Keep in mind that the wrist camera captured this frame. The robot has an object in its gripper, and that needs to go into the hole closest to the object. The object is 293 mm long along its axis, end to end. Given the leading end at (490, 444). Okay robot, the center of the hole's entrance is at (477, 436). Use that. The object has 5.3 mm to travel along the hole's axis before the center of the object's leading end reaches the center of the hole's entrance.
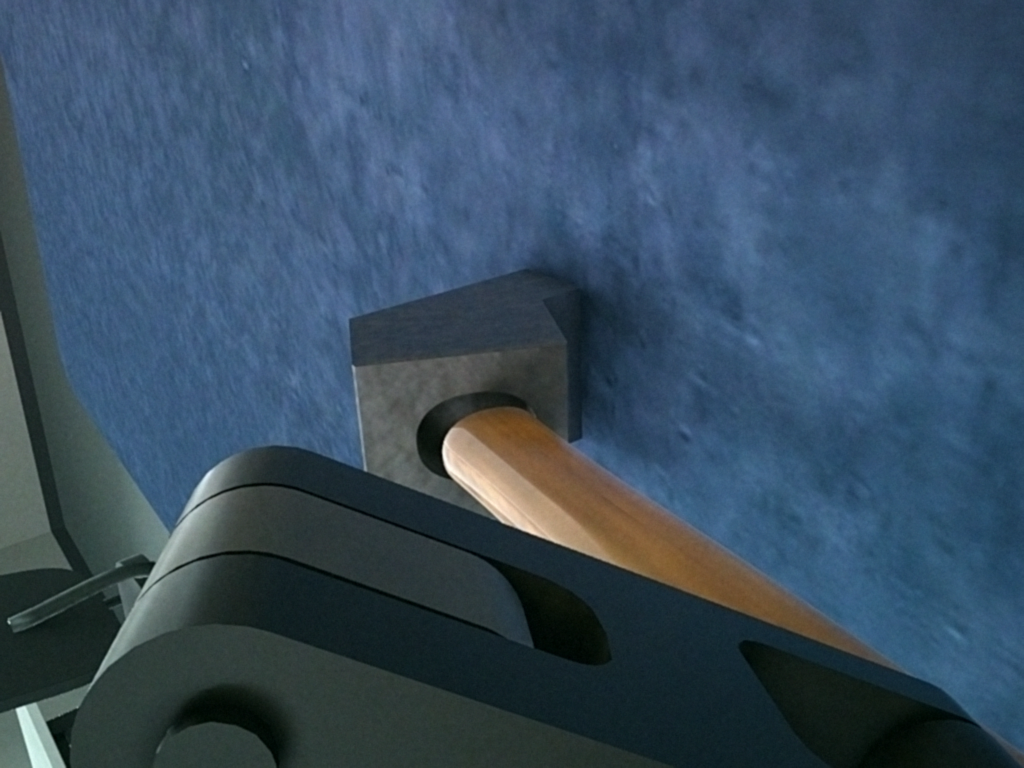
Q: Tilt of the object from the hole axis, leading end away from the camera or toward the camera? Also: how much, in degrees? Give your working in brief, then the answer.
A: Leading end at (490, 444)
50 mm back along its center line: (567, 508)
If it were straight, that would be at (526, 551)
The difference has a component of 24.0 px toward the camera
At about 3.93 px/mm, that's 24.0 / 3.93 = 6.1 mm
Its rear end leans asin(6.1 / 50) = 7° that way, so its leading end points away from the camera
Final answer: Away, 7 deg
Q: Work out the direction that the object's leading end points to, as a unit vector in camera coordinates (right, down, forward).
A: [-0.34, -0.22, 0.91]
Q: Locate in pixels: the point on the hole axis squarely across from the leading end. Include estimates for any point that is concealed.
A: (480, 445)
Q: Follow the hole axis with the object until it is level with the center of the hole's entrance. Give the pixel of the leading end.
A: (487, 435)
